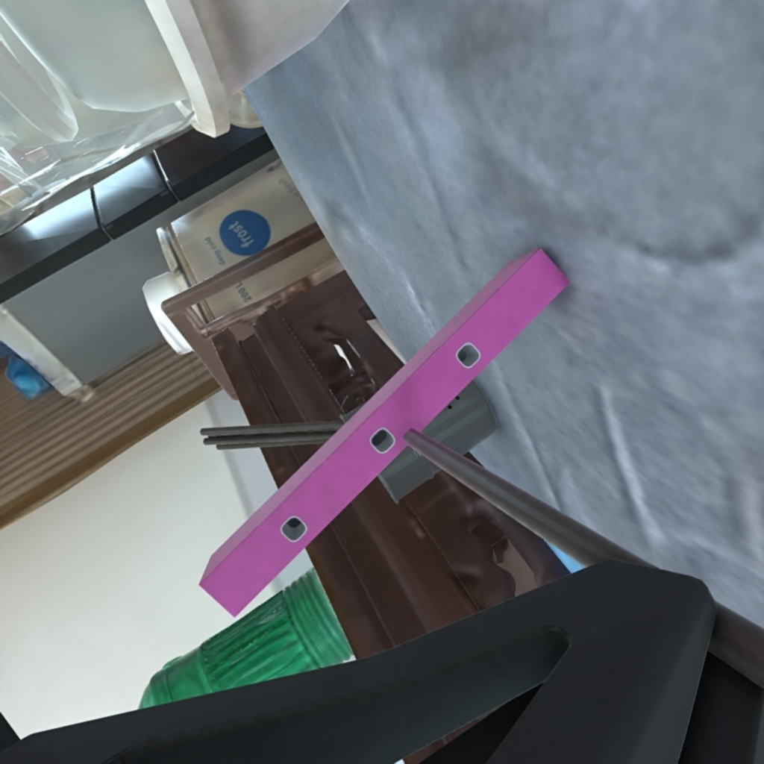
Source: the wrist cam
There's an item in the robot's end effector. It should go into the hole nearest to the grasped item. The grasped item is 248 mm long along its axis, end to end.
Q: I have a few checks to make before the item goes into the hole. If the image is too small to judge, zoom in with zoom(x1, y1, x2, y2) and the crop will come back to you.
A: zoom(330, 350, 450, 470)
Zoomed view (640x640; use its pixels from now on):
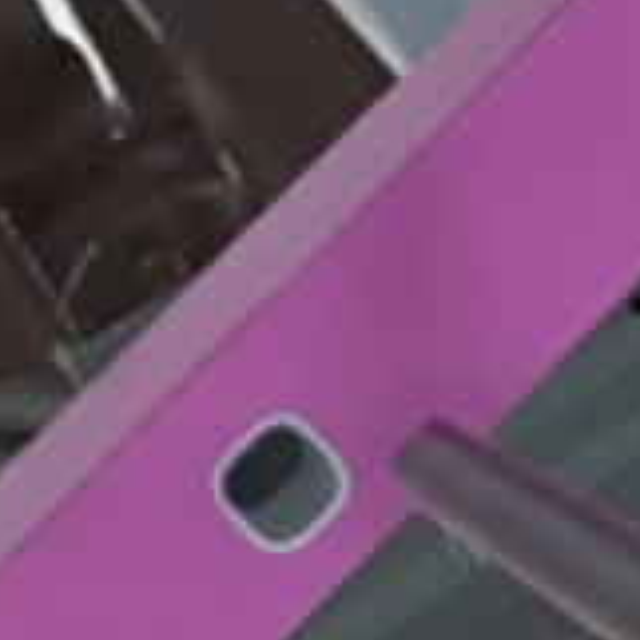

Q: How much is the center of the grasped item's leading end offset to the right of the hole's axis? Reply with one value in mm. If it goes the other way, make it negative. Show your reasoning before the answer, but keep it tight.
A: Leading end at [433, 465], hole at [281, 483]
Gap along the axis ≈ 9.4 mm
Pushed straight in, it lands at [407, 447]
Its miss has a component of 125.8 px right
Scale that way ≈ 14.09 px/mm
Offset = 125.8 / 14.09 = 8.9 mm
Answer: +8.9

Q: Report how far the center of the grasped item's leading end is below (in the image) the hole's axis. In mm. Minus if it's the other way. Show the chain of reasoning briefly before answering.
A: Leading end at [433, 465], hole at [281, 483]
Gap along the axis ≈ 9.4 mm
Pushed straight in, it lands at [407, 447]
Its miss has a component of 33.6 px toward the top of the picture
Scale that way ≈ 14.24 px/mm
Offset = 33.6 / 14.24 = 2.4 mm
Answer: -2.4

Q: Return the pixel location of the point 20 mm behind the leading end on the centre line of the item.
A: [505, 510]

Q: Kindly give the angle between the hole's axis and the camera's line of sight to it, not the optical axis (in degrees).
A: 12

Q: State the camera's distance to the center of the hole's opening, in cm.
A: 21.7 cm

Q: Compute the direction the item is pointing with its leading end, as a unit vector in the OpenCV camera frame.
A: [-0.17, -0.04, 0.98]

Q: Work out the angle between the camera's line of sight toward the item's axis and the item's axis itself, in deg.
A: 15

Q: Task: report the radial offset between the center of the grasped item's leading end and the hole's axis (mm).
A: 9.2
